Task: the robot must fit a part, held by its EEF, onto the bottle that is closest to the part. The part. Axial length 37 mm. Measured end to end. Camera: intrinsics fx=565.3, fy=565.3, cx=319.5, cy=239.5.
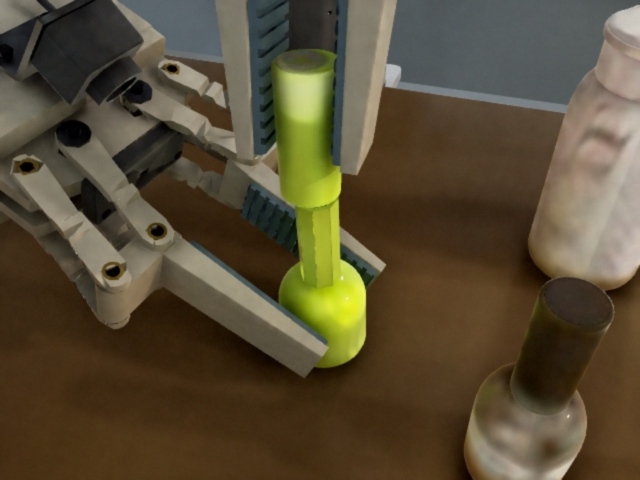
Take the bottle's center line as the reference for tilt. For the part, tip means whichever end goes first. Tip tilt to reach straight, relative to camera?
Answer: 4° away from the camera.
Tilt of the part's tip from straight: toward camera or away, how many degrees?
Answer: Toward, 4°
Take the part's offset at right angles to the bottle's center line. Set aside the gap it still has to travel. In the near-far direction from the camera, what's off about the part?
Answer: It's too near the camera.
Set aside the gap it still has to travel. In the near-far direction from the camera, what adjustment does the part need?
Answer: Move it farther from the camera.
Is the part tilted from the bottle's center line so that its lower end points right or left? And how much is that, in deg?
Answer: left, 2 degrees
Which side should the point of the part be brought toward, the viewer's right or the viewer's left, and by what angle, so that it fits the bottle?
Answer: The viewer's right, 2°
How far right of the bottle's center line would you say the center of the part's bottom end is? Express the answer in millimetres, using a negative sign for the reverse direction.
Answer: -1.4
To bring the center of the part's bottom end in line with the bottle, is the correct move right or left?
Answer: right
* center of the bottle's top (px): [315, 196]
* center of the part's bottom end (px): [310, 191]
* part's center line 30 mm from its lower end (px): [308, 88]
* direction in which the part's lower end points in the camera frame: [0.01, 0.77, 0.64]
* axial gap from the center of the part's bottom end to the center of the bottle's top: 5.2 mm
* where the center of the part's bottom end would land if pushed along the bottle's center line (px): [311, 205]
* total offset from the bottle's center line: 4.1 mm
